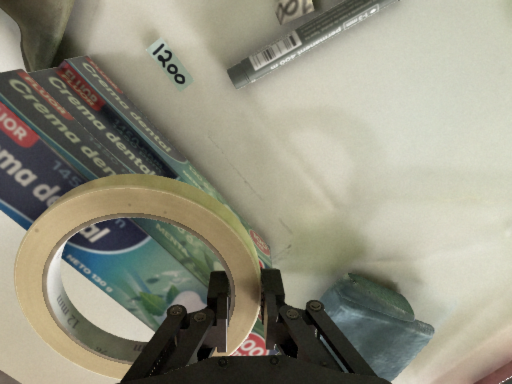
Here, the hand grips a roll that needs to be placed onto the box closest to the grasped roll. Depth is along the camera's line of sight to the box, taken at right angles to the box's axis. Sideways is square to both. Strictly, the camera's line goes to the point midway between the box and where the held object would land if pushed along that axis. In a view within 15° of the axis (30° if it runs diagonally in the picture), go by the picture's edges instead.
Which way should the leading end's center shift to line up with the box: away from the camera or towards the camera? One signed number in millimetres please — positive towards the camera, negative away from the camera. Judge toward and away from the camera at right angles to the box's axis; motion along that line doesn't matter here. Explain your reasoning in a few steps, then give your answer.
Leading end at (147, 278), box at (123, 263)
Gap along the axis ≈ 1.3 mm
Pushed straight on, it lands at (148, 277)
Its miss has a component of 4.3 px away from the camera
Scale that way ≈ 1.77 px/mm
Offset = 4.3 / 1.77 = 2.4 mm
Answer: 2.4
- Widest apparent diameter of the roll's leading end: 233 px
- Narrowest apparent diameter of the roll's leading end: 186 px
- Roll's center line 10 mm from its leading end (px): (142, 292)
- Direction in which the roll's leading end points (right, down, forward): [-0.05, -0.40, 0.91]
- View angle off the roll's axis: 38 deg
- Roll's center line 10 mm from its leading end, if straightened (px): (142, 292)
